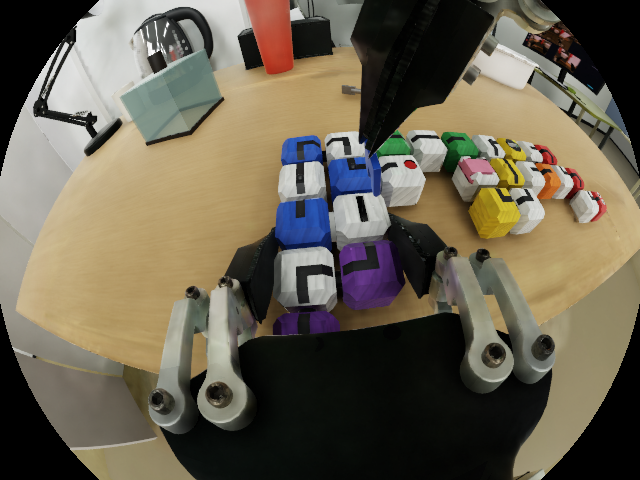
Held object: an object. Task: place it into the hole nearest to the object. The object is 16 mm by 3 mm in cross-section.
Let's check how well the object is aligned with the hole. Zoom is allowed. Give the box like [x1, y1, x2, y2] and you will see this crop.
[330, 110, 440, 220]
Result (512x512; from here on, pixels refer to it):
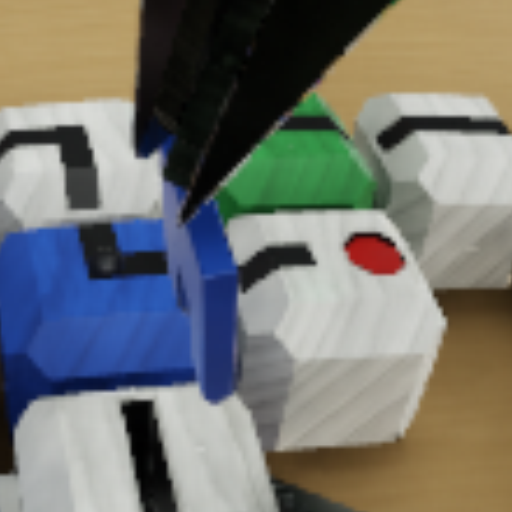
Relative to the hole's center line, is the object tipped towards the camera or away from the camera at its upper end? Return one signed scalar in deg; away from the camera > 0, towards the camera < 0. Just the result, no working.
-13
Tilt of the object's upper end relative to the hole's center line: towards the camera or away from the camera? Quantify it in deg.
Towards, 13°
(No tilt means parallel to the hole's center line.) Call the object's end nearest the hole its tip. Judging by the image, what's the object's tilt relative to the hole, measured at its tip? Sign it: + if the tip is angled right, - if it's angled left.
4°
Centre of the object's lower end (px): (199, 344)
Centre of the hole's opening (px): (148, 454)
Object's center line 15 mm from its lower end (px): (198, 252)
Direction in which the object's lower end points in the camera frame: [0.21, 0.31, 0.93]
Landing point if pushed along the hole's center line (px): (186, 451)
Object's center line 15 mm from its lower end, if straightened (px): (213, 226)
